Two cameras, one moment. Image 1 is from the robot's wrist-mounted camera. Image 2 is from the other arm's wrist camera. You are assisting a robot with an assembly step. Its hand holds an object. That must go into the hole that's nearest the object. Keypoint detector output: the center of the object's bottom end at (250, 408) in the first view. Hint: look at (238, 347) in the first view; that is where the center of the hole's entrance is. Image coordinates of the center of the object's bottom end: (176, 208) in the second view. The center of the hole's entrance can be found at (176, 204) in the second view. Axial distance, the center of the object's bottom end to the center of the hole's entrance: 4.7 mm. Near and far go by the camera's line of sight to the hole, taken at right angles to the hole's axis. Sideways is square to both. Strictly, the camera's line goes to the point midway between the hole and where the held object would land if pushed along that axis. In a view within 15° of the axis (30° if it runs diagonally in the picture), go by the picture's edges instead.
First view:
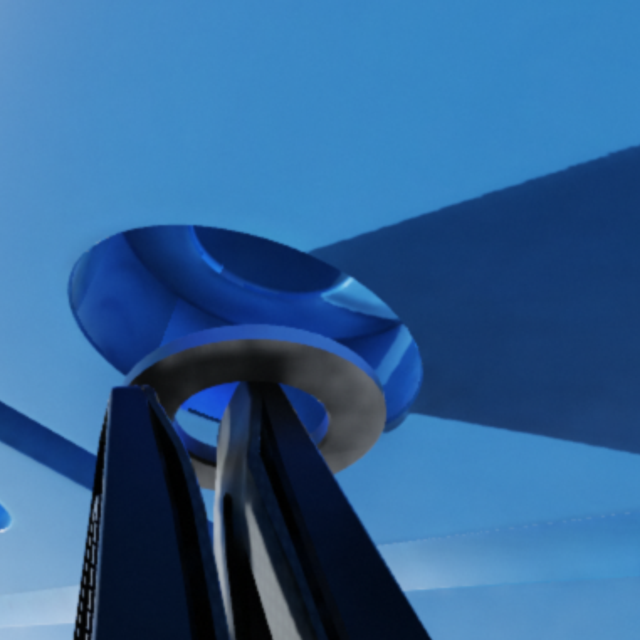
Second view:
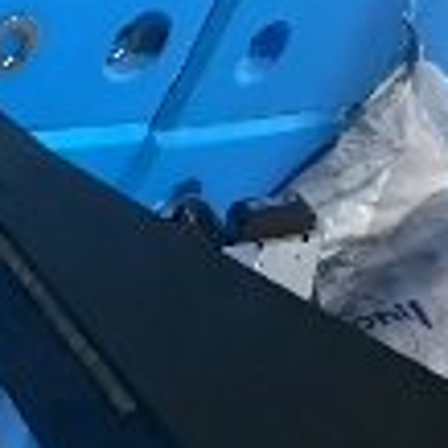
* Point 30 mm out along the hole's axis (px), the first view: (152, 607)
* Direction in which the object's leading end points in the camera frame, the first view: [0.00, -0.77, 0.64]
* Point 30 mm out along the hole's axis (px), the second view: (204, 237)
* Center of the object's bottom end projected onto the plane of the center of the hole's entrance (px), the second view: (172, 203)
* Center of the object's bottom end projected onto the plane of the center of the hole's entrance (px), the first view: (261, 373)
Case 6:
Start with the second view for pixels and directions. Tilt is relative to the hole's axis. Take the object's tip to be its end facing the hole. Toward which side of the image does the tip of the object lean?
Right
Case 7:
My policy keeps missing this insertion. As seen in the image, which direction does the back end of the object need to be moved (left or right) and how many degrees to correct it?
Right, 18 degrees
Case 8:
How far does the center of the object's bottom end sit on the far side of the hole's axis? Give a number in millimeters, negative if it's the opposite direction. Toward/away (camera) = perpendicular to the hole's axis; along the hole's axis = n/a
-5.2
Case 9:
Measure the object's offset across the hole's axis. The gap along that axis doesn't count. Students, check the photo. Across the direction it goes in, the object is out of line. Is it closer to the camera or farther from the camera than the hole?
Closer
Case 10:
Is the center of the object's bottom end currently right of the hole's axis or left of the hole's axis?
Left
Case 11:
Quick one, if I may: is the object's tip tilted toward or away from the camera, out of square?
Toward
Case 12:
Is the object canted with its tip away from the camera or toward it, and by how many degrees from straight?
Tip toward the camera, 2°
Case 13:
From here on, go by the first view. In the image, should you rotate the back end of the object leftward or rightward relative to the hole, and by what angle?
Leftward, 15°
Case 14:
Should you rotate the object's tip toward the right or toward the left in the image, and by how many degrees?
Toward the right, 15°
